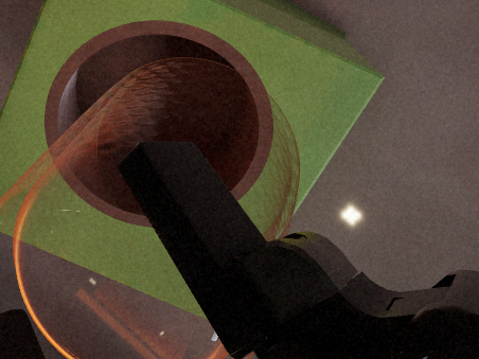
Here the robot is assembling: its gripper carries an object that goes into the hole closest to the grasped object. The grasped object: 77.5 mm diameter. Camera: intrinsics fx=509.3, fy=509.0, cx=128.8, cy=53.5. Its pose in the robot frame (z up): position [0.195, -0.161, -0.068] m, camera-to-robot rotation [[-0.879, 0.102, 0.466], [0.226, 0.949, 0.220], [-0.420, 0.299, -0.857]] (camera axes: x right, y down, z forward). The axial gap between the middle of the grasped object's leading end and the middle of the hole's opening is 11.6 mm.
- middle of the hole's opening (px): [156, 131]
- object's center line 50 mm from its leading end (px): [149, 225]
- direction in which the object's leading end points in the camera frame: [0.33, -0.17, 0.93]
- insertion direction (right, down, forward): [0.09, -0.31, 0.95]
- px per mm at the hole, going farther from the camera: 2.3
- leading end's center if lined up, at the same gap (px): [155, 145]
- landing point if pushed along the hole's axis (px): [188, 145]
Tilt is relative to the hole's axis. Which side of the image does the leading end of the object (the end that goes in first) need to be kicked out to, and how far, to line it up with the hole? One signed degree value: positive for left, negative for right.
14°
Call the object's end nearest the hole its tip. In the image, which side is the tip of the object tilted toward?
Right
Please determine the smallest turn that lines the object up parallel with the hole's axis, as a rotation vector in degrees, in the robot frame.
[-10, -12, -3]
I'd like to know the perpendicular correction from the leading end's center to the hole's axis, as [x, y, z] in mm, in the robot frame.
[10.1, -8.3, 4.1]
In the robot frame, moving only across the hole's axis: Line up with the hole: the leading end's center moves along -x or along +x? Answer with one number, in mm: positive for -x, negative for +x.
-10.1
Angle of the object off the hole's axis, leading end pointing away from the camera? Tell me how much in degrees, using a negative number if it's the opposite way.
8
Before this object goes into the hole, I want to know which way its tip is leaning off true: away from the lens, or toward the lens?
Away from the lens
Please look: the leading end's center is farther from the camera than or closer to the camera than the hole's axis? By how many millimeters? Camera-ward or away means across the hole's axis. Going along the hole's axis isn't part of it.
farther, 5.6 mm
